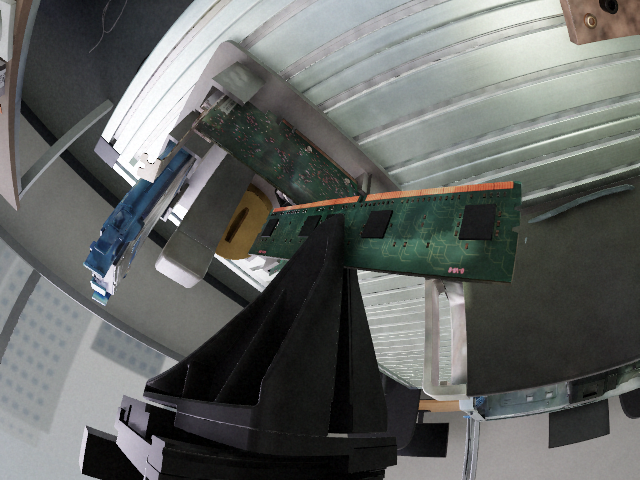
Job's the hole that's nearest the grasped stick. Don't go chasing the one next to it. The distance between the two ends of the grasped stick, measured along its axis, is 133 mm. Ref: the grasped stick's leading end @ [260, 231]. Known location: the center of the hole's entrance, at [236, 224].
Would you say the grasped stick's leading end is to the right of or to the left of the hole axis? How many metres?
0.0032 m left
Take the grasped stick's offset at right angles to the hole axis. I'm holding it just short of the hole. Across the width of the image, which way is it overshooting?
To the left.
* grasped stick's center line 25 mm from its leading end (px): [283, 231]
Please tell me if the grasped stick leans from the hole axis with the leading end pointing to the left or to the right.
left
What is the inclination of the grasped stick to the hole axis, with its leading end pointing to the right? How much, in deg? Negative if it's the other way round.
-12
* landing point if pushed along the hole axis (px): [233, 224]
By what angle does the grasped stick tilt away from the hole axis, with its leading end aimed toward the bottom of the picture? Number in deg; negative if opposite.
4
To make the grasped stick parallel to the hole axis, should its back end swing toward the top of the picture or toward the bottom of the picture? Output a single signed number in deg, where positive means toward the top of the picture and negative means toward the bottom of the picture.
-4
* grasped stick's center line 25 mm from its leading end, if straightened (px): [274, 234]
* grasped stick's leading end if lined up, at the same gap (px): [266, 230]
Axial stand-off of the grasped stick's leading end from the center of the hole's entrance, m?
Unclear when looking along the axis: about 0.0850 to 0.1120 m. A look from the side would help.
